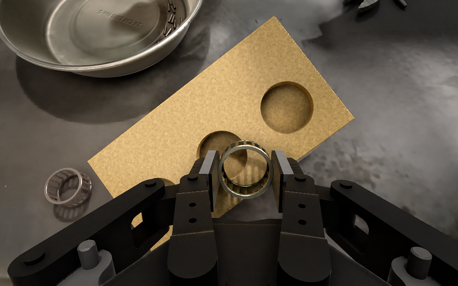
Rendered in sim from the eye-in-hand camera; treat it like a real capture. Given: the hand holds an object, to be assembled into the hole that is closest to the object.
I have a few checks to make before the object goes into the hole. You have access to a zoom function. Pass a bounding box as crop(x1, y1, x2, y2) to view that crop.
crop(170, 70, 350, 250)
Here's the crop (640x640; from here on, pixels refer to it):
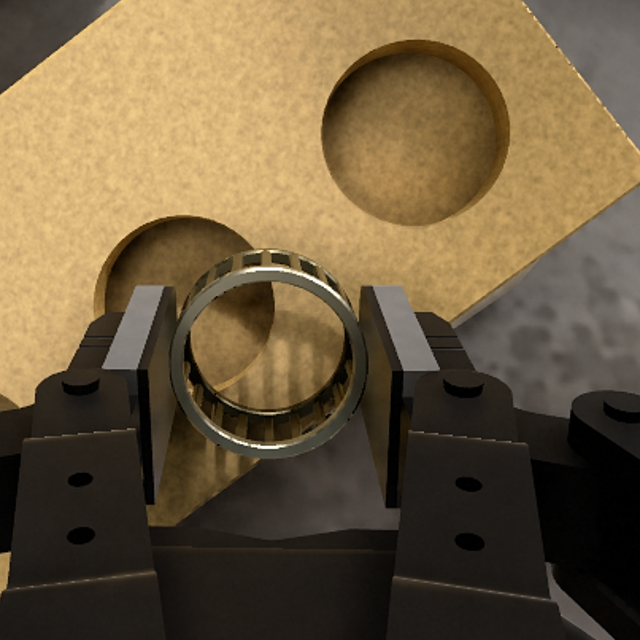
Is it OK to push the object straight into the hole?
No. Swing the object's rear end 11 degrees up in the image, pivoting on its leading end. Shift the object 16.1 mm left and 5.2 mm up in the image. Then slide it straight in.
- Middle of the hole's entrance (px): [183, 306]
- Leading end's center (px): [266, 336]
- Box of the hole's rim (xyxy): [93, 215, 274, 397]
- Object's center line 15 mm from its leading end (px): [267, 360]
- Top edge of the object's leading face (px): [267, 248]
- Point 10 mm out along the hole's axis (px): [177, 309]
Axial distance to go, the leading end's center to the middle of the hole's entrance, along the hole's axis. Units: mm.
Can't tell exactly when looking along the axis: roughly 0 to 12 mm. A side view would settle it.
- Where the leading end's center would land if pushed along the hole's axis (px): [267, 334]
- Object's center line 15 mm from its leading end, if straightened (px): [265, 344]
